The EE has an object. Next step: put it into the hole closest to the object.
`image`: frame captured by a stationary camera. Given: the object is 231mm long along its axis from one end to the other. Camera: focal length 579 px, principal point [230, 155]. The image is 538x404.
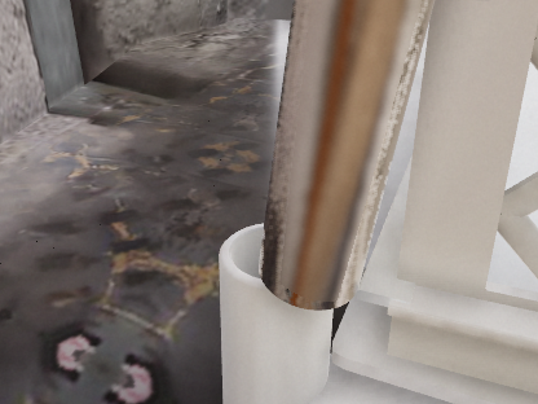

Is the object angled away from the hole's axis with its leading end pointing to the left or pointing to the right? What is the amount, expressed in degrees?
Left, 6 degrees

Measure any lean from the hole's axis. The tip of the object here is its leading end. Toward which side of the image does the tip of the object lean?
Left

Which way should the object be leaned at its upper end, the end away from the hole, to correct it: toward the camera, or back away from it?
Back away from it

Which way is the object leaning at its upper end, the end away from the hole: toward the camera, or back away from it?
Toward the camera

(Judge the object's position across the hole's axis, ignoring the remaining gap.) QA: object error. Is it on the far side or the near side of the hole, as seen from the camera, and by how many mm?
Near side, 9.9 mm

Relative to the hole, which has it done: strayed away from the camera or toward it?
toward
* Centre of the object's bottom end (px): [308, 271]
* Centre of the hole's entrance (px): [277, 251]
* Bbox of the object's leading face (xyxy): [258, 238, 359, 310]
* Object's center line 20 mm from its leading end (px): [329, 164]
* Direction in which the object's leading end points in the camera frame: [-0.07, 0.84, 0.54]
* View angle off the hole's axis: 56 degrees
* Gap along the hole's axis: 3.2 mm
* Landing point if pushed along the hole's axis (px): [307, 288]
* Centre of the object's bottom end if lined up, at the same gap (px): [278, 235]
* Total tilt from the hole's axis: 10 degrees
